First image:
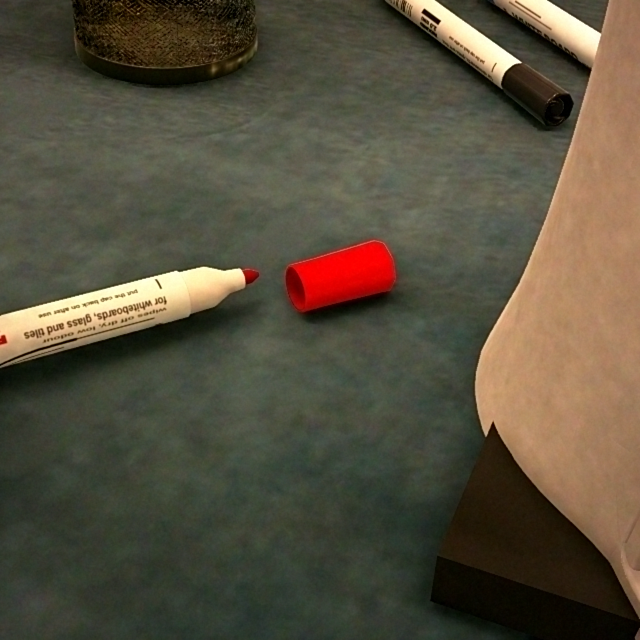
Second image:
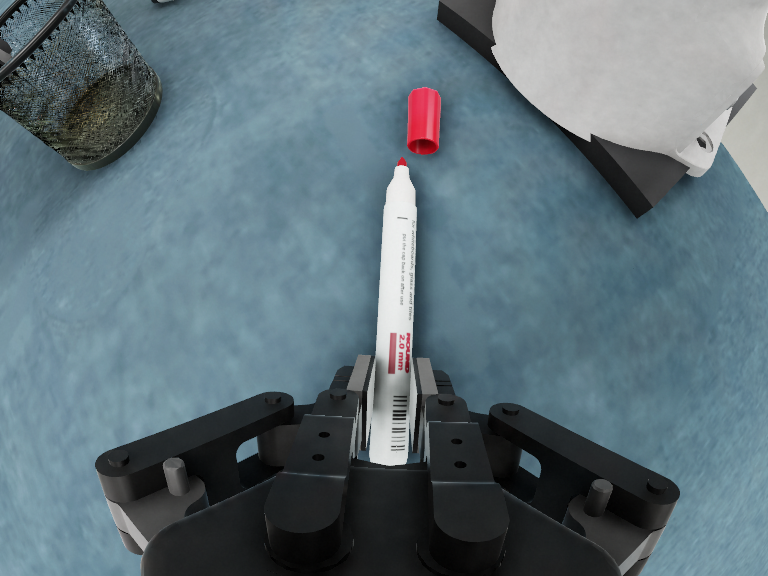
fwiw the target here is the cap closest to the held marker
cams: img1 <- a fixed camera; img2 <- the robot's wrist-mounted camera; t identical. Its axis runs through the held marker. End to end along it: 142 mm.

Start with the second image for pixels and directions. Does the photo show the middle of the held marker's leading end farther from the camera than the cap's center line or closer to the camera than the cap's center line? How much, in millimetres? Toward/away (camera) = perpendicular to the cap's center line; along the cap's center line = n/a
Closer, 2 mm
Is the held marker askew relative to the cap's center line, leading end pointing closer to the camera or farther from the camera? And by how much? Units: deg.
Farther, 1°
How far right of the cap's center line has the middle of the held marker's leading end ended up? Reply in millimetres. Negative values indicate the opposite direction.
-10
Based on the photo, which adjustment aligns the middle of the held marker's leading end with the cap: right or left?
Right
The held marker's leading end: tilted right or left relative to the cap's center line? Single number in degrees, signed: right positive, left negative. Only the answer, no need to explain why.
-1
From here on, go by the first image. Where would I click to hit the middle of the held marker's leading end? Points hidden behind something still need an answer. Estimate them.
(258, 274)
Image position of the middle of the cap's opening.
(295, 288)
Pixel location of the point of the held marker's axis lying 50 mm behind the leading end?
(107, 313)
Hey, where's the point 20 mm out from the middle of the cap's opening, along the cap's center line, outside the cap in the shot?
(237, 304)
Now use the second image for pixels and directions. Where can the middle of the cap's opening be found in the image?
(422, 146)
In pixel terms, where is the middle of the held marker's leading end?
(402, 158)
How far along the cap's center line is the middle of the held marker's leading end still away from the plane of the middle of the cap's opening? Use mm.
9 mm
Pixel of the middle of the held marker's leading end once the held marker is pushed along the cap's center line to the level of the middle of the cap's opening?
(403, 143)
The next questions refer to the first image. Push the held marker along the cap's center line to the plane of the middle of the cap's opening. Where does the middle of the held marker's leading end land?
(282, 267)
